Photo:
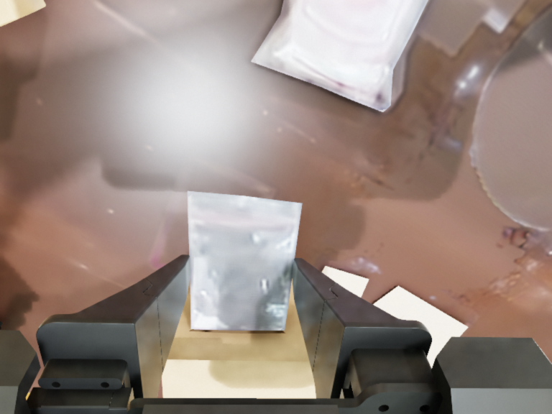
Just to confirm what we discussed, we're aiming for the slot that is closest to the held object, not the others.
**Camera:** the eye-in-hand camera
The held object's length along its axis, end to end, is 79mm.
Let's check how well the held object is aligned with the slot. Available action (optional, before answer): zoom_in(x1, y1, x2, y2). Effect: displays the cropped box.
zoom_in(130, 174, 370, 414)
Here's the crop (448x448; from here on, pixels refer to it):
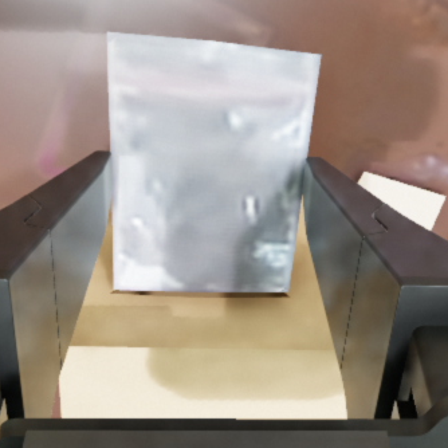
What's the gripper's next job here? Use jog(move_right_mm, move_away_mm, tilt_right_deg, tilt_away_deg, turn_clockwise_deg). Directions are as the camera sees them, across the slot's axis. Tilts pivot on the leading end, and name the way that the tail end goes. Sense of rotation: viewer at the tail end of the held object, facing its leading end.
jog(-0.3, 3.1, 1, 0, 0)
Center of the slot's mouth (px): (200, 292)
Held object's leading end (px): (201, 291)
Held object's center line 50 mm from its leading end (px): (206, 140)
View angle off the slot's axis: 45 degrees
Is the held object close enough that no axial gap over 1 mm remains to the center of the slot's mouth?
No
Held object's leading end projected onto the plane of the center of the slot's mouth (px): (201, 300)
